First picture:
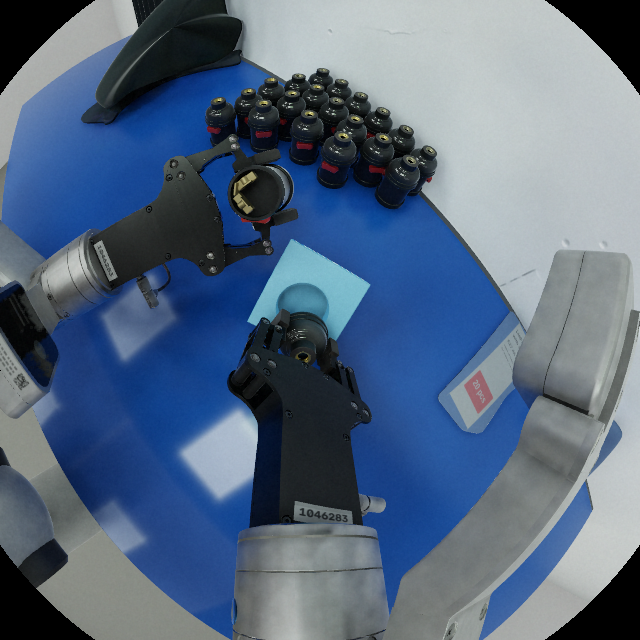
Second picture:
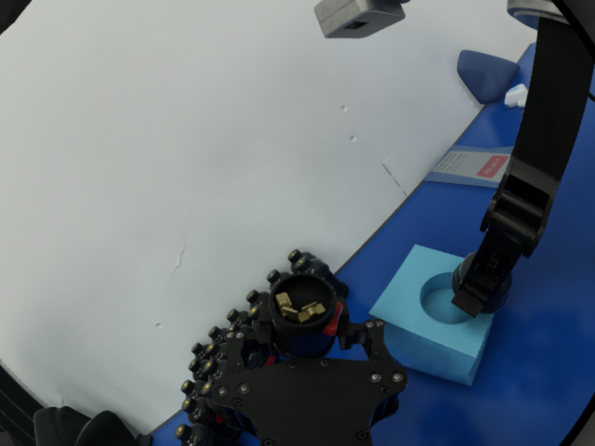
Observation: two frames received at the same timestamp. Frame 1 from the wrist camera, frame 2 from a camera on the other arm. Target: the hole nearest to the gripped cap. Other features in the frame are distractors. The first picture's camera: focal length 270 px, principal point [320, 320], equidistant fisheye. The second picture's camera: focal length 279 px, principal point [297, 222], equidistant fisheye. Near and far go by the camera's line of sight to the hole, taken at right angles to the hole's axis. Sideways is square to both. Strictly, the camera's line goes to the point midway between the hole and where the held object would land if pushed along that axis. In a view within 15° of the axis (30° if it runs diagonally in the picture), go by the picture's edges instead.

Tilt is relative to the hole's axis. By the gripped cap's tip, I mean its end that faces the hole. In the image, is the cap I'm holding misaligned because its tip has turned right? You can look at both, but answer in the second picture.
No
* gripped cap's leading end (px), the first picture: [302, 333]
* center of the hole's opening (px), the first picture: [302, 309]
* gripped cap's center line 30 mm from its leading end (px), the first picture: [302, 356]
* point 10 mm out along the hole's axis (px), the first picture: [302, 312]
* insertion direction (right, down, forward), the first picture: [-0.06, -0.29, 0.96]
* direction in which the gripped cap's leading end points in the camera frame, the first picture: [-0.06, -0.52, 0.85]
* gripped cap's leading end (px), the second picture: [478, 288]
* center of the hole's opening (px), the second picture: [451, 296]
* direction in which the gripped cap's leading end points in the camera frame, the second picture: [0.02, 0.79, 0.61]
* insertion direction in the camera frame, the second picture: [0.28, 0.79, 0.55]
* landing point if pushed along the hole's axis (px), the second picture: [477, 293]
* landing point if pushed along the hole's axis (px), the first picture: [302, 331]
